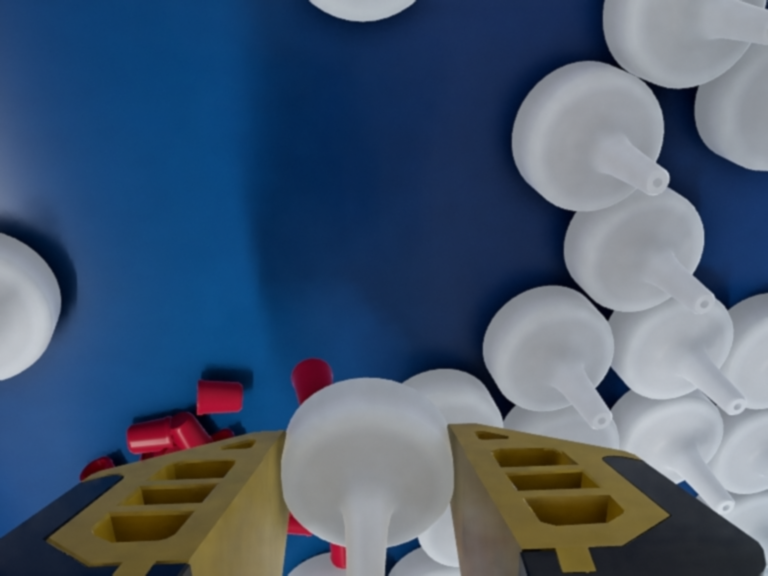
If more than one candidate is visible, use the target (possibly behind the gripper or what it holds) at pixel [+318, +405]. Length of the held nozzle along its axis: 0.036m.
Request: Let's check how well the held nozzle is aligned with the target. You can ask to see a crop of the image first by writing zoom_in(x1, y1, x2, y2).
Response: zoom_in(230, 306, 500, 576)
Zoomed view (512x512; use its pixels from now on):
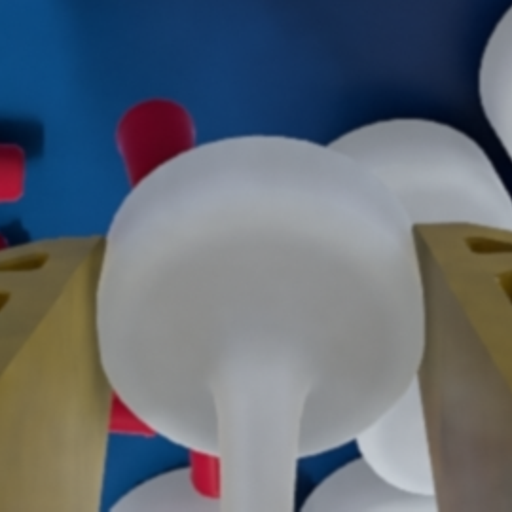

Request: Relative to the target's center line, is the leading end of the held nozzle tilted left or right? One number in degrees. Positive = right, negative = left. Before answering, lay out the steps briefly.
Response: Leading end at (262,268)
30 mm back along its center line: (257,495)
If it were straight, that would be at (328,495)
The difference has a component of 69.0 px left
At about 12.07 px/mm, that's 69.0 / 12.07 = 5.7 mm
Its tail end leans asin(5.7 / 30) = 11° that way, so its leading end points right
=> 11

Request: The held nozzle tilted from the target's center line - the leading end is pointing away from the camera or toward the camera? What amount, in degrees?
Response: Away, 3°

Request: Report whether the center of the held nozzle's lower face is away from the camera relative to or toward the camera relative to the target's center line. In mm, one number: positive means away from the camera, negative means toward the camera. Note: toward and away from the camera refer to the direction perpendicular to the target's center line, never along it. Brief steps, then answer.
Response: Leading end at (262,268), target at (167,188)
Gap along the axis ≈ 6.1 mm
Pushed straight on, it lands at (251,231)
Its miss has a component of 63.4 px away from the camera
Scale that way ≈ 7.7 px/mm
Offset = 63.4 / 7.7 = 8.2 mm
=> 8.2
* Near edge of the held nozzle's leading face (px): (232,136)
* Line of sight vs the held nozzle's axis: 38°
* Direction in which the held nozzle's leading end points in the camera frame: [0.00, -0.44, 0.90]
